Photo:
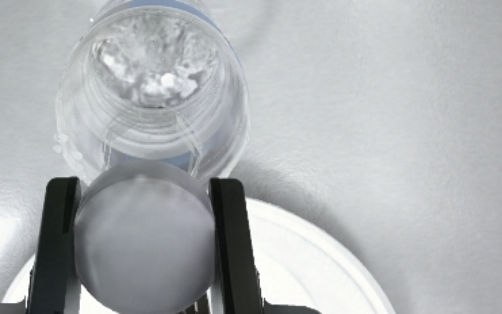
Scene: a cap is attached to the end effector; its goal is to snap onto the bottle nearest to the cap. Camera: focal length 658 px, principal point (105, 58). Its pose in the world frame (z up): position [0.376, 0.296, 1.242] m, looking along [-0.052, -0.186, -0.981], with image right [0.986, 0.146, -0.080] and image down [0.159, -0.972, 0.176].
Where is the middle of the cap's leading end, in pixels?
(145, 225)

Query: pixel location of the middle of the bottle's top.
(149, 164)

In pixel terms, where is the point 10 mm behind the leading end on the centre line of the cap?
(145, 246)

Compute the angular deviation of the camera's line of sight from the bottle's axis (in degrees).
19

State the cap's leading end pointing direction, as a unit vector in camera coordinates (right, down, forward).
[0.07, -0.16, 0.98]

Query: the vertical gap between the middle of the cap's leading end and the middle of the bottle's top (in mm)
19

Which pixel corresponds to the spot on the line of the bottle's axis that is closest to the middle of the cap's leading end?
(148, 194)

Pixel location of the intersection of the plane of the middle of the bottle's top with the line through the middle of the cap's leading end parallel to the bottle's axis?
(147, 192)

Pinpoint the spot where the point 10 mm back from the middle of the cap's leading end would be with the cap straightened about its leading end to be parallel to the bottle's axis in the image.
(144, 247)

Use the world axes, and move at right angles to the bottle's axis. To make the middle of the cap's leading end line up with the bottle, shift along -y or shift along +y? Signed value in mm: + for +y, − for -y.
7

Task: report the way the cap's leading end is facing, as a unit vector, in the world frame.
[0.00, -0.02, -1.00]

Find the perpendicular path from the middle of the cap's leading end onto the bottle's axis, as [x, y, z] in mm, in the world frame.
[-0.5, 6.8, 0.0]

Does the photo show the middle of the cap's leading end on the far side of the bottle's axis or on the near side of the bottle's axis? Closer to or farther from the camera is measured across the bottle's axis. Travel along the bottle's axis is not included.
far side

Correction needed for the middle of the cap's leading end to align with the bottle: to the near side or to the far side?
near side

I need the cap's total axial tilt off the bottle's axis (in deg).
1
